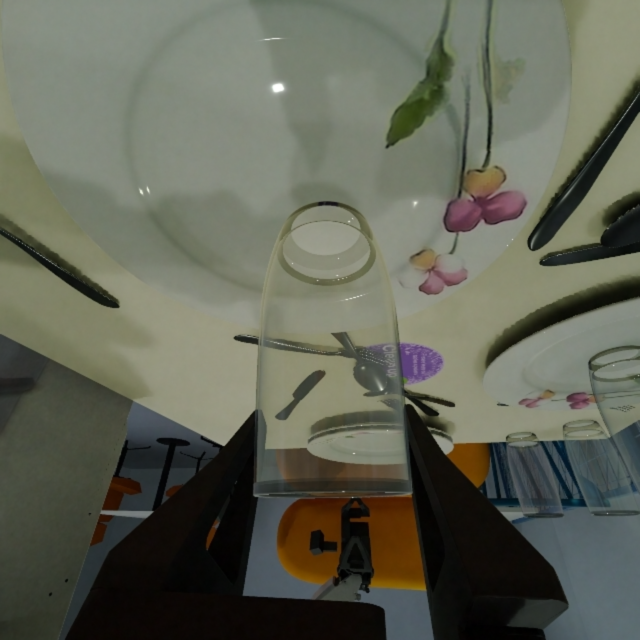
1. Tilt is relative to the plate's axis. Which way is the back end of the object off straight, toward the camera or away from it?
Away from the camera, by 4.0°.
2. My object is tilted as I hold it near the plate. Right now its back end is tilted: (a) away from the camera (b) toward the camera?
a
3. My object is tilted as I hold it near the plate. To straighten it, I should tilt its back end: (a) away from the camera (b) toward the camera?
b
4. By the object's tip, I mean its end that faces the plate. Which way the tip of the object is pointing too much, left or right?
It points too much to the left.
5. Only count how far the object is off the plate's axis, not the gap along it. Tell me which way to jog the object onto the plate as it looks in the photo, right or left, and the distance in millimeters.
Left, 18.6 millimeters
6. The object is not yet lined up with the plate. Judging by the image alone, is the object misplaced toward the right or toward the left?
Toward the right
